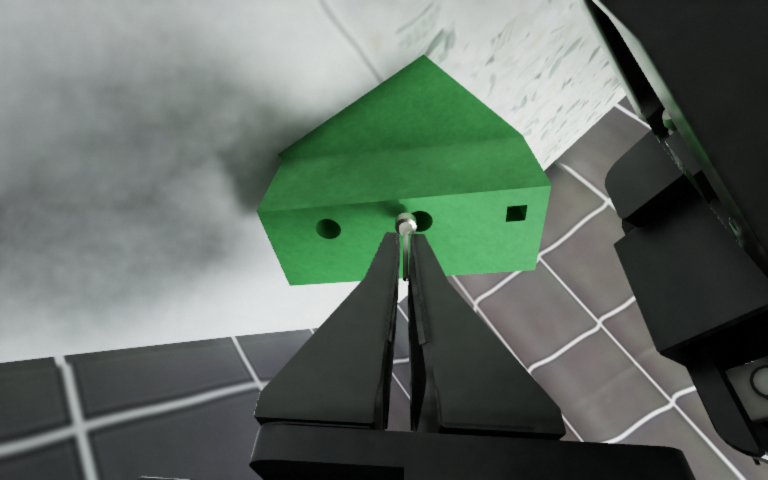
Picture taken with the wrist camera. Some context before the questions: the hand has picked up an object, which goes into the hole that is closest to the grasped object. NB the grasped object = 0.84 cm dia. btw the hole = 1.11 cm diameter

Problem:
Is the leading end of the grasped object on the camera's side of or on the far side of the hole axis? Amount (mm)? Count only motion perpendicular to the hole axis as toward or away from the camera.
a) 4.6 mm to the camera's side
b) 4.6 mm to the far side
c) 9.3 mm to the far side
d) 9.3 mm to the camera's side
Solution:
a
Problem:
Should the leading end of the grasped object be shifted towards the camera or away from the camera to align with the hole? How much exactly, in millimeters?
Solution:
4.6 mm away
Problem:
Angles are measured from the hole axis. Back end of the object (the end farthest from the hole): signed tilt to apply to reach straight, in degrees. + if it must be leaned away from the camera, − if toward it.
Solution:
3°
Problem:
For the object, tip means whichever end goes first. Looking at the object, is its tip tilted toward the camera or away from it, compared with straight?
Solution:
away
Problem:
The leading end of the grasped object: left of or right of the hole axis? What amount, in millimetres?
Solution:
5.6 mm left
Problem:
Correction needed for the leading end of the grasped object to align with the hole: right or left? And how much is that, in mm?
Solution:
5.6 mm right
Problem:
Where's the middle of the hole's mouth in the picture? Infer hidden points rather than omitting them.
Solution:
(419, 221)
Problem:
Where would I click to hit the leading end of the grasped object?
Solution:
(405, 221)
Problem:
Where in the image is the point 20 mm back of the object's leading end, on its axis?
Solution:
(405, 253)
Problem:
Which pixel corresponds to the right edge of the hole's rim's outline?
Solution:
(432, 221)
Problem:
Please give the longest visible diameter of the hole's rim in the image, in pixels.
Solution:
27
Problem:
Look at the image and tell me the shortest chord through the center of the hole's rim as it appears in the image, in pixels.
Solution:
21
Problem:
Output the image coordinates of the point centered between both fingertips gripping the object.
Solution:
(404, 245)
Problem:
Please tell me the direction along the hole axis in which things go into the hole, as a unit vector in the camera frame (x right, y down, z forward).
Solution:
[0.04, -0.65, 0.76]
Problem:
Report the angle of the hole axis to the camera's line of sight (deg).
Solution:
38
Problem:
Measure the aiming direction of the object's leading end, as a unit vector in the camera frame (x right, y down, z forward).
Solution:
[0.05, -0.61, 0.79]
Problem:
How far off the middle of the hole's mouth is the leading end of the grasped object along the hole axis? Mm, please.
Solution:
5.4 mm
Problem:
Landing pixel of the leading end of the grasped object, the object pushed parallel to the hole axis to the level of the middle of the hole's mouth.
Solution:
(405, 213)
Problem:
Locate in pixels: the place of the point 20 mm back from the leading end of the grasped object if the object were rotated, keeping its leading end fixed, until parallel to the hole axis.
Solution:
(406, 255)
